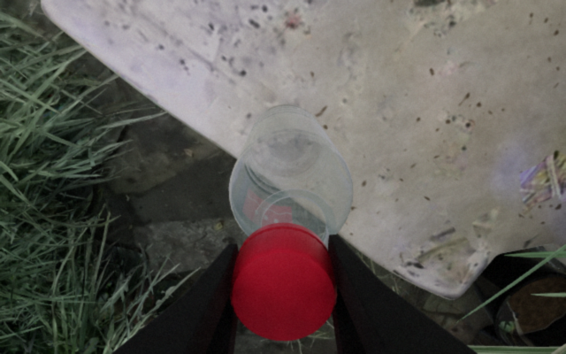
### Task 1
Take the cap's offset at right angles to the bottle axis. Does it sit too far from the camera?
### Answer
Yes.
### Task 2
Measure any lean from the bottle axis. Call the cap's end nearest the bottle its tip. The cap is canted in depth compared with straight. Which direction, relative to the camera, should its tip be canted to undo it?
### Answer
Toward the camera
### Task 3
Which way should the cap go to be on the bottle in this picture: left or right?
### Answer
right
